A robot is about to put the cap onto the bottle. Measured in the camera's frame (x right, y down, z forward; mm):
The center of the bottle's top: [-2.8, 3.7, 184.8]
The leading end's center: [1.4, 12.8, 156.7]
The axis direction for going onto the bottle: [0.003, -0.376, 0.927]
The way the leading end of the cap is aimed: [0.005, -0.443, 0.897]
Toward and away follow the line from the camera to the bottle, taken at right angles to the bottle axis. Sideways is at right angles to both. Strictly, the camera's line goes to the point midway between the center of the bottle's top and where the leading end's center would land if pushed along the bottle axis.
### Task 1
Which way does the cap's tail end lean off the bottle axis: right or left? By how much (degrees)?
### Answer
0 degrees

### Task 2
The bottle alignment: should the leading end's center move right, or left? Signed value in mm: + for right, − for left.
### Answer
-4.2

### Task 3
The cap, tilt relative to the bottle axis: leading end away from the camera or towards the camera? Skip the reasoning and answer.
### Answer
towards

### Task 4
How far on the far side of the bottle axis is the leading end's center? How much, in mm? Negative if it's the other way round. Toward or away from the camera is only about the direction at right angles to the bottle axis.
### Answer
-2.2
